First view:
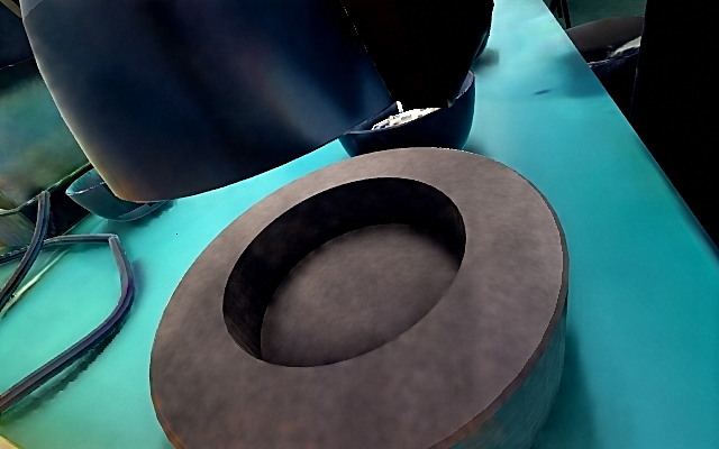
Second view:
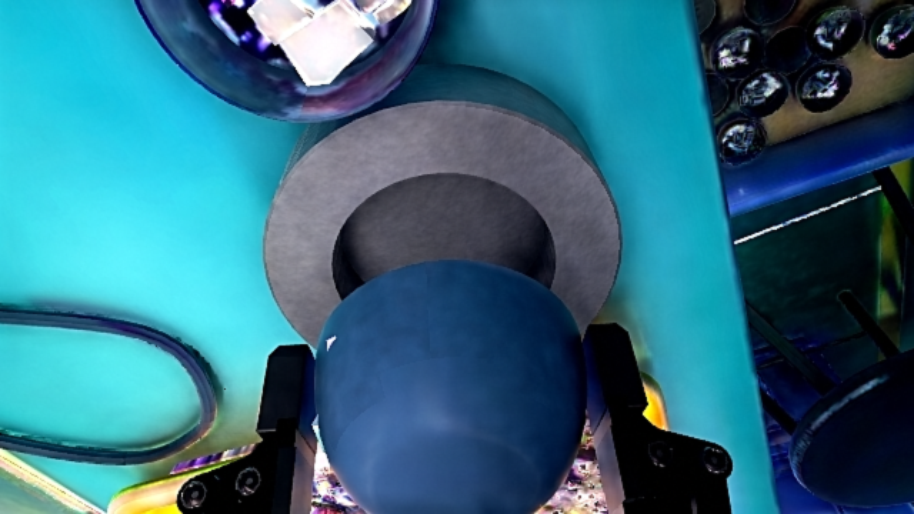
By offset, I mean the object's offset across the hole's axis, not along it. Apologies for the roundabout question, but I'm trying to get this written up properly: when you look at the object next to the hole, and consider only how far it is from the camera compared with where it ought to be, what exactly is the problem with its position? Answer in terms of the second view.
It's too close to the camera
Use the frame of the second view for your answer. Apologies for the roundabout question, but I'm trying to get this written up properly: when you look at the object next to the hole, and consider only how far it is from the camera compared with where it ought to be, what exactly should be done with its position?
Move it farther from the camera
